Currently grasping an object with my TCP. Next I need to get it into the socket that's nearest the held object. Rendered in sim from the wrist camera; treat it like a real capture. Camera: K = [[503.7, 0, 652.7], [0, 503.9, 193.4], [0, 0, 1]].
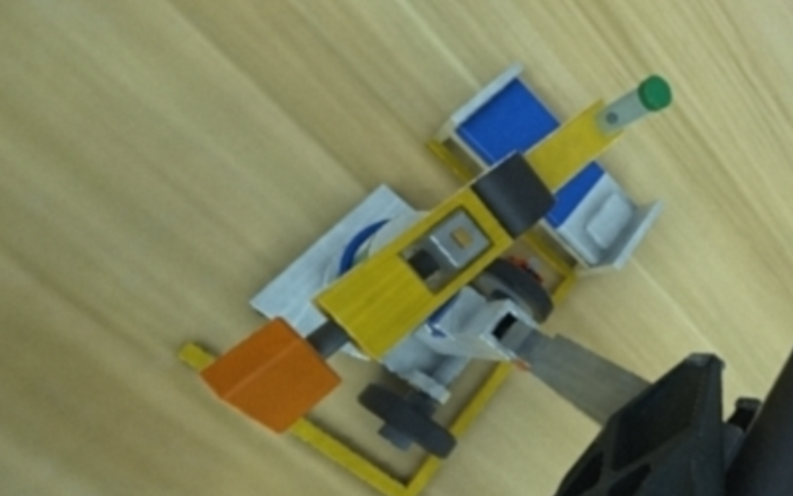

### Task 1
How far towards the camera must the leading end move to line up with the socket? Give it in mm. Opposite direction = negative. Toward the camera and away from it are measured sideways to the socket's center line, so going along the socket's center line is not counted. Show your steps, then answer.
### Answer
Leading end at [514, 336], socket at [511, 330]
Gap along the axis ≈ 11.3 mm
Pushed straight in, it lands at [501, 336]
Its miss has a component of 8.8 px closer to the camera
Scale that way ≈ 2.9 px/mm
Offset = 8.8 / 2.9 = 3.0 mm
Answer: -3.0

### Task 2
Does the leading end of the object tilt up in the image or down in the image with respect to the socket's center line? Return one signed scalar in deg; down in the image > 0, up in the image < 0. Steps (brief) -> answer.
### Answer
Leading end at [514, 336]
50 mm back along its center line: [593, 387]
If it were straight, that would be at [594, 338]
The difference has a component of 49.7 px down in the image
At about 4.45 px/mm, that's 49.7 / 4.45 = 11.2 mm
Its back end leans asin(11.2 / 50) = 13° that way, so its leading end points up in the image
Answer: -13

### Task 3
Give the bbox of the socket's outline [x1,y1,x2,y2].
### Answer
[489, 308, 531, 352]

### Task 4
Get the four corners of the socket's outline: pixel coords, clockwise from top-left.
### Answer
[509, 308], [531, 327], [512, 352], [489, 333]

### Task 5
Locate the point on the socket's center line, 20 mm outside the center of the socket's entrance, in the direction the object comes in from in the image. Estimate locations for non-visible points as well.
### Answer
[535, 330]

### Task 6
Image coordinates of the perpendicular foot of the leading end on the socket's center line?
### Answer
[524, 330]
